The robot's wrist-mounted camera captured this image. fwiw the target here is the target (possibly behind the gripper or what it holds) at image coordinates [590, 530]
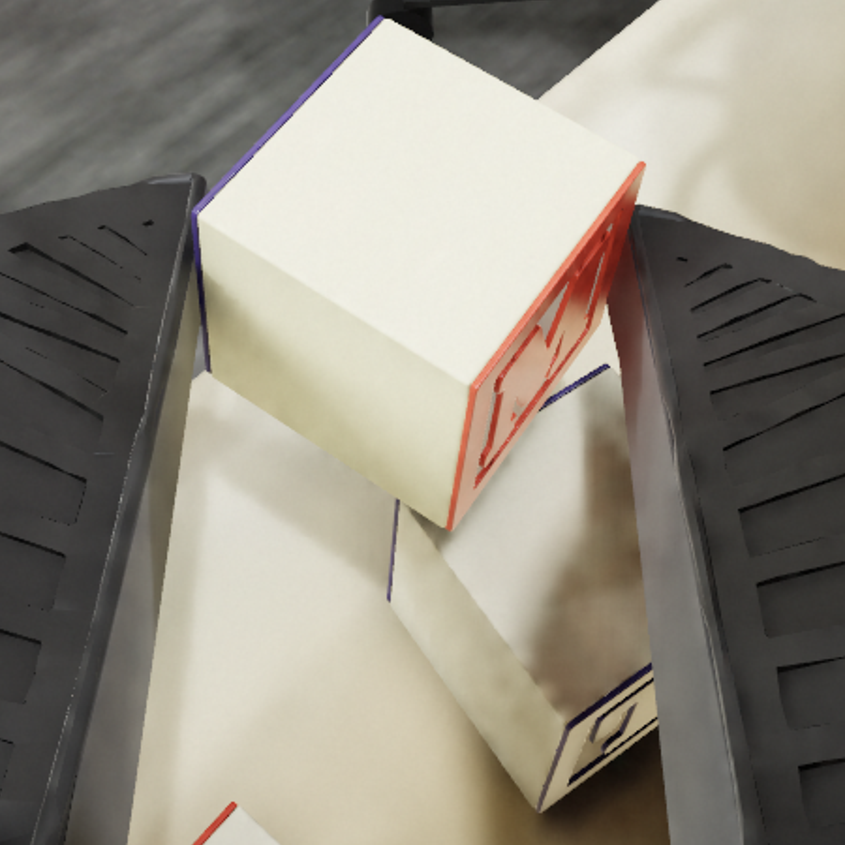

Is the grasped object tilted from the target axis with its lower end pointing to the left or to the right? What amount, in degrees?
Left, 0.6°
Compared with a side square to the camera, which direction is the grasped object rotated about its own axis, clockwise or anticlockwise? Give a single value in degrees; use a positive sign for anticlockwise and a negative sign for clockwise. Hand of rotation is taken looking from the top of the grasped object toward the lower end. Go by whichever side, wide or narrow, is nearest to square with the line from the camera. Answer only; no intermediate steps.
-29.1
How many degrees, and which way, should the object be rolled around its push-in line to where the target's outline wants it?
21.1° clockwise.
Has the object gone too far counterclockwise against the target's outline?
Yes
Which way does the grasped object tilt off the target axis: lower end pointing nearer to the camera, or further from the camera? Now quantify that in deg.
Further, 0.8°
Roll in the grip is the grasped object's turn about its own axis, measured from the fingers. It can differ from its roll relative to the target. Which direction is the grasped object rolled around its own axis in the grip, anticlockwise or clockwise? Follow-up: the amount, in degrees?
Clockwise, 32.8°
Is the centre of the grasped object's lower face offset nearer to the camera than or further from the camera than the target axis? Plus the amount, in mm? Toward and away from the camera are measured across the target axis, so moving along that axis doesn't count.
Further, 10.4 mm
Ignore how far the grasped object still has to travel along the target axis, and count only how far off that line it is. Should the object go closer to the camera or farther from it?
Closer
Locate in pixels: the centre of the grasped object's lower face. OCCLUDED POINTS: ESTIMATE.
(407, 348)
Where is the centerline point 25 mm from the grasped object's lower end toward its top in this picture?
(421, 211)
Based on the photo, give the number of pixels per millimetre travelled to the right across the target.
9.6
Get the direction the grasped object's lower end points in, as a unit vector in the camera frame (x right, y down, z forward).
[-0.08, 0.60, 0.80]
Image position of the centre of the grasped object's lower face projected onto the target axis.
(606, 480)
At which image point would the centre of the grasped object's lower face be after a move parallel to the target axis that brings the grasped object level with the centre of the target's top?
(402, 403)
